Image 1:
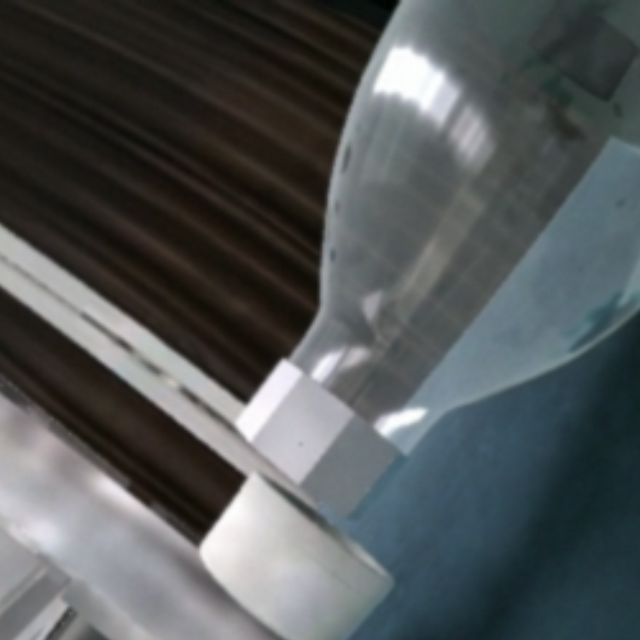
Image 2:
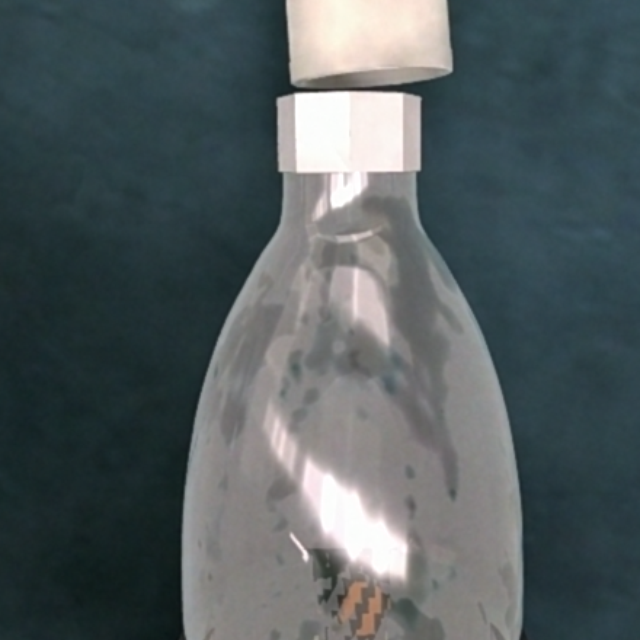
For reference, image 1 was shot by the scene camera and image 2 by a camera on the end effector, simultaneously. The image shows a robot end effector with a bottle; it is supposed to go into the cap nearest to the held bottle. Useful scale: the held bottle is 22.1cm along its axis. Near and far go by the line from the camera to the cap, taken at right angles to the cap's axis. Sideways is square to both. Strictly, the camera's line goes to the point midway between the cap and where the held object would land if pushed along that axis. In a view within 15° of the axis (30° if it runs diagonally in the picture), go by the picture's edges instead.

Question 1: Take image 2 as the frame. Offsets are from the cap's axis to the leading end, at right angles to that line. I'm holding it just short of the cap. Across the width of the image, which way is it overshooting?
To the left.
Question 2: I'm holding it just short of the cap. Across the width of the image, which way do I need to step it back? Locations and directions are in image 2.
To the right.
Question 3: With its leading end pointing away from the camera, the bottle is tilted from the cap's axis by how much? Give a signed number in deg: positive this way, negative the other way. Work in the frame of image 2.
-1
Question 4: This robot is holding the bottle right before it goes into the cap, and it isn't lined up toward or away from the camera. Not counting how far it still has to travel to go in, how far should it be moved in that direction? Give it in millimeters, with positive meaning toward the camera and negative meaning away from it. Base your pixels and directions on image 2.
-10.5 mm
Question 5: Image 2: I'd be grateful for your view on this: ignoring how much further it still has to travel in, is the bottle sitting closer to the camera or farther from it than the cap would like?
closer
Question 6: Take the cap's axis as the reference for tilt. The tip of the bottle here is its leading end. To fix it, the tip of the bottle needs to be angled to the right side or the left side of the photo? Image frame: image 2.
It needs to be angled to the left side.
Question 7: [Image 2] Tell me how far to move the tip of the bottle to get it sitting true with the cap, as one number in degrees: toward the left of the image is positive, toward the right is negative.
4°
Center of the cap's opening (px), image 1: (326, 525)
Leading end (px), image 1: (296, 473)
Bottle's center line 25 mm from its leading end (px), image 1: (388, 355)
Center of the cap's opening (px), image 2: (371, 78)
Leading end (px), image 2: (349, 97)
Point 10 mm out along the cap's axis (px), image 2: (375, 129)
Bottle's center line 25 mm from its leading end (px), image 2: (349, 230)
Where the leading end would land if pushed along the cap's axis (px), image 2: (347, 74)
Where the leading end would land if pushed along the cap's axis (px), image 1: (281, 493)
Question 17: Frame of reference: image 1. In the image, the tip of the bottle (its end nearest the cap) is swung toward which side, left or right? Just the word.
left
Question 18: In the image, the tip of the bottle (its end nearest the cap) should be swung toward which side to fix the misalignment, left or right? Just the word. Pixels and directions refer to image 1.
right
